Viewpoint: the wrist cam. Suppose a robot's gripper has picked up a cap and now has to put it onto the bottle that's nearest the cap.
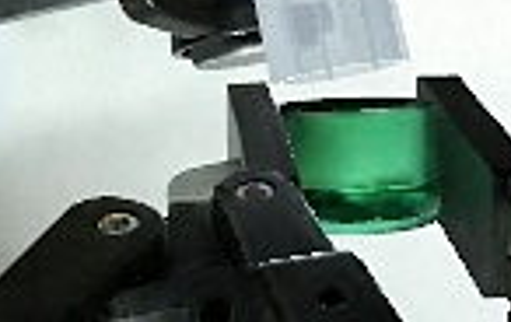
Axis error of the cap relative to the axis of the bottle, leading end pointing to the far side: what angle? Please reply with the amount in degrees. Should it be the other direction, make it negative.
-8

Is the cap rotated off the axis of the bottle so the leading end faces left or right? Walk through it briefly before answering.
Leading end at (345, 103)
10 mm back along its center line: (349, 160)
If it were straight, that would be at (357, 160)
The difference has a component of 7.9 px left
At about 5.83 px/mm, that's 7.9 / 5.83 = 1.4 mm
Its back end leans asin(1.4 / 10) = 8° that way, so its leading end points right
Answer: Right
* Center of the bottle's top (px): (341, 73)
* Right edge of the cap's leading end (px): (436, 99)
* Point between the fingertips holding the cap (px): (339, 130)
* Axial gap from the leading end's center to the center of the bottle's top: 5.5 mm
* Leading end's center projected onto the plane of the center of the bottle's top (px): (339, 72)
